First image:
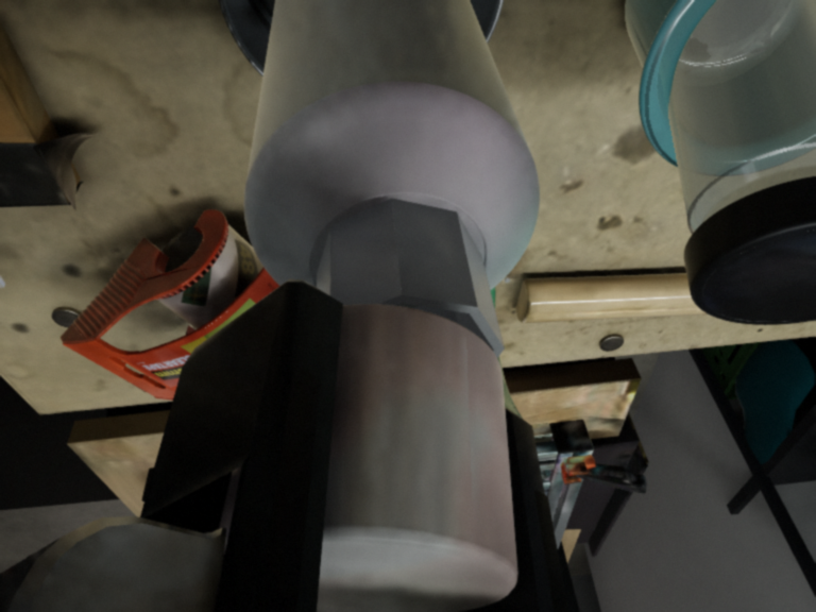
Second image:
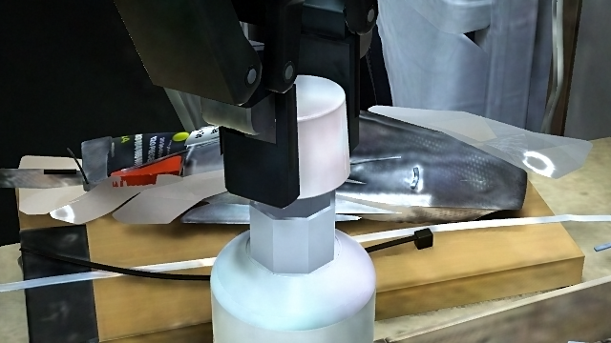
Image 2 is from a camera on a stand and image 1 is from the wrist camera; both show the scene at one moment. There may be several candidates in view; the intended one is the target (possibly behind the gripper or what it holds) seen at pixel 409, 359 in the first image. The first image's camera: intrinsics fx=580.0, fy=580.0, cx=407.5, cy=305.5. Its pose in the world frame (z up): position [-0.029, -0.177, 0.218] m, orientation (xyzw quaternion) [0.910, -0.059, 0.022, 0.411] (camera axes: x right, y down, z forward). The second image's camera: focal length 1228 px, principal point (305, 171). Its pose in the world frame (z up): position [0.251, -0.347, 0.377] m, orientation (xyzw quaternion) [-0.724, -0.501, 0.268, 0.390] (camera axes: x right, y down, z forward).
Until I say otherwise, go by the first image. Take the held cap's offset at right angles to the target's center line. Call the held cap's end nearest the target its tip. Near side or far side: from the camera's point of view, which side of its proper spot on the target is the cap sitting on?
Near side

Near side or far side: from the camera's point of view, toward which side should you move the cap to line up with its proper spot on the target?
Far side

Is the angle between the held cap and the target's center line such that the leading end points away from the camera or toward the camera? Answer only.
toward

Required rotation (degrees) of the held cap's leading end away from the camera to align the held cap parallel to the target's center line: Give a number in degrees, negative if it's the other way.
2
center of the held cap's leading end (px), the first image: (379, 378)
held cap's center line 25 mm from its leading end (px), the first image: (364, 580)
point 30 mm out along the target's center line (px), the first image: (435, 584)
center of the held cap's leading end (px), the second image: (296, 174)
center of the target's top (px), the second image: (292, 195)
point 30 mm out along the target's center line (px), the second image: (292, 108)
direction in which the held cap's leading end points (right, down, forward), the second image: [0.08, 0.89, 0.46]
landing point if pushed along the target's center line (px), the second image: (296, 186)
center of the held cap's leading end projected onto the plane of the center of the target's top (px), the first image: (377, 352)
